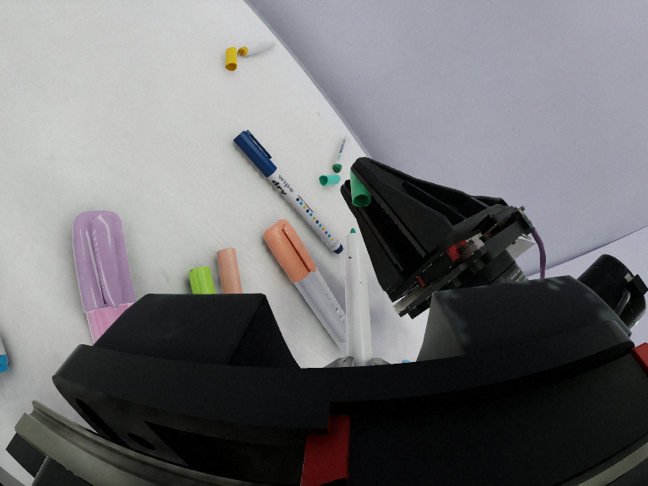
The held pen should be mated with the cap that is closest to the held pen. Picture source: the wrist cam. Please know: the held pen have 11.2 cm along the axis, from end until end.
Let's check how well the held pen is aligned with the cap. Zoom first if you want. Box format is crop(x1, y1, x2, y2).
crop(290, 170, 430, 310)
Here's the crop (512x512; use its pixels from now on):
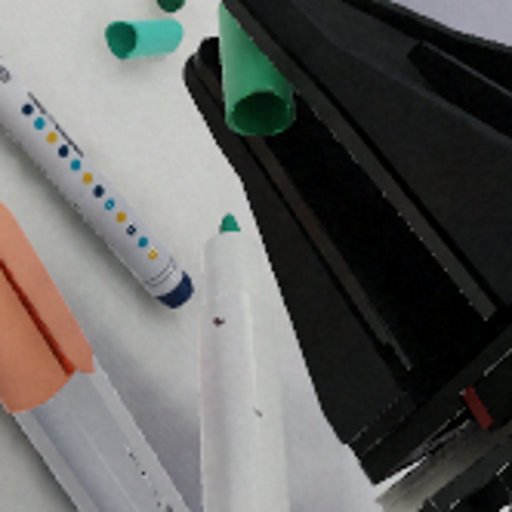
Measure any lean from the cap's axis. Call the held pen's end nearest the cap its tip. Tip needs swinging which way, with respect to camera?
Away from the camera.
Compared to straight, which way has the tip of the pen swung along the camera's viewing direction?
Toward the camera
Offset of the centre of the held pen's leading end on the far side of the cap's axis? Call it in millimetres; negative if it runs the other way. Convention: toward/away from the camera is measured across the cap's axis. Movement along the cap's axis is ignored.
2
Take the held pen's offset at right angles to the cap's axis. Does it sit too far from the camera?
Yes.
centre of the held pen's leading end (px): [228, 214]
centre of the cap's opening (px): [261, 114]
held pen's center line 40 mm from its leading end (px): [243, 445]
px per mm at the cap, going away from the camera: 4.2
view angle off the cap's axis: 44°
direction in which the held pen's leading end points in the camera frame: [0.00, -0.84, 0.54]
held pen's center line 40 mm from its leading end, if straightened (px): [243, 432]
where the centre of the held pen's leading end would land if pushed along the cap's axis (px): [221, 124]
